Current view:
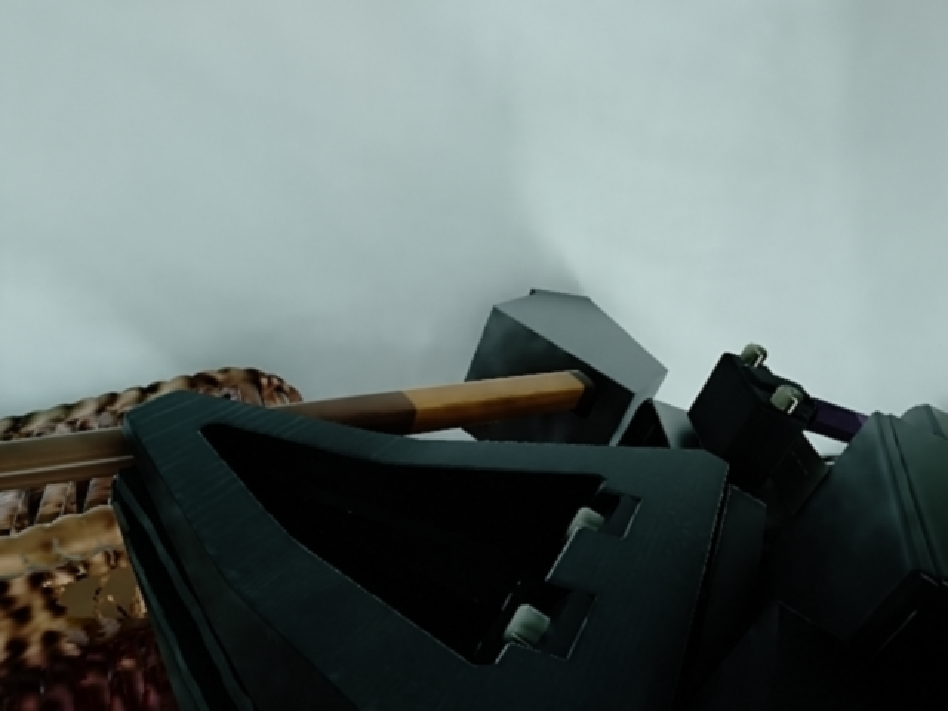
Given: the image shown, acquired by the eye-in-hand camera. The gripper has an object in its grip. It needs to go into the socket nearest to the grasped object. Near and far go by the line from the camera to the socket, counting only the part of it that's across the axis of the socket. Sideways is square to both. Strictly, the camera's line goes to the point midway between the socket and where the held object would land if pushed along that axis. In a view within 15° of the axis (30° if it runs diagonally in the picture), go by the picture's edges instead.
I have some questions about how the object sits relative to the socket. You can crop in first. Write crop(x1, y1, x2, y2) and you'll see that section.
crop(520, 280, 670, 430)
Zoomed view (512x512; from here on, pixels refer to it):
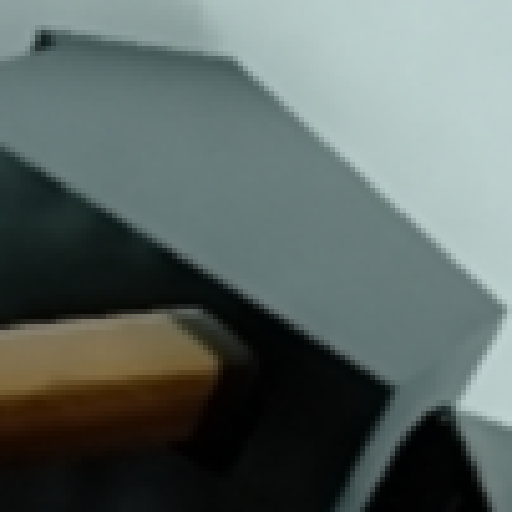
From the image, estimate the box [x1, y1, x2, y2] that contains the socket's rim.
[137, 337, 270, 484]
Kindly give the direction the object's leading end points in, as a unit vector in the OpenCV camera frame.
[0.74, -0.05, 0.67]
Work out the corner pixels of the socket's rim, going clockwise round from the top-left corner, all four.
(179, 337), (270, 395), (226, 484), (137, 425)
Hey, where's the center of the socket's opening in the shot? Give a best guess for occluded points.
(202, 411)
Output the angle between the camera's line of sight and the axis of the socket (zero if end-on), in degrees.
30°
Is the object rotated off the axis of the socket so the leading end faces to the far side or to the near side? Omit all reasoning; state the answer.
near side
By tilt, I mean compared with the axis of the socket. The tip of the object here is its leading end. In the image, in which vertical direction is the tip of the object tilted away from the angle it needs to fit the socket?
Down
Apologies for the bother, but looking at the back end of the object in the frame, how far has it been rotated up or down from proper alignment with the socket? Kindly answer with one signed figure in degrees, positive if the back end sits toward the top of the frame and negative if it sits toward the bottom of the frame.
+14°
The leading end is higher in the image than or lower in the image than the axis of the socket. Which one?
higher
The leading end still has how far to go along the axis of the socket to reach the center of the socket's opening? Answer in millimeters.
1.4 mm
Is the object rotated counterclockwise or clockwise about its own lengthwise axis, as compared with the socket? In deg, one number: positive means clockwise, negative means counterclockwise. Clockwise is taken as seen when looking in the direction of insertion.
0
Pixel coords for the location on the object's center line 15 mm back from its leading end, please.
(79, 389)
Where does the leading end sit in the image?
(215, 371)
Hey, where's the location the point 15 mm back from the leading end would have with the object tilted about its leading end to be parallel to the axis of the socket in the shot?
(122, 424)
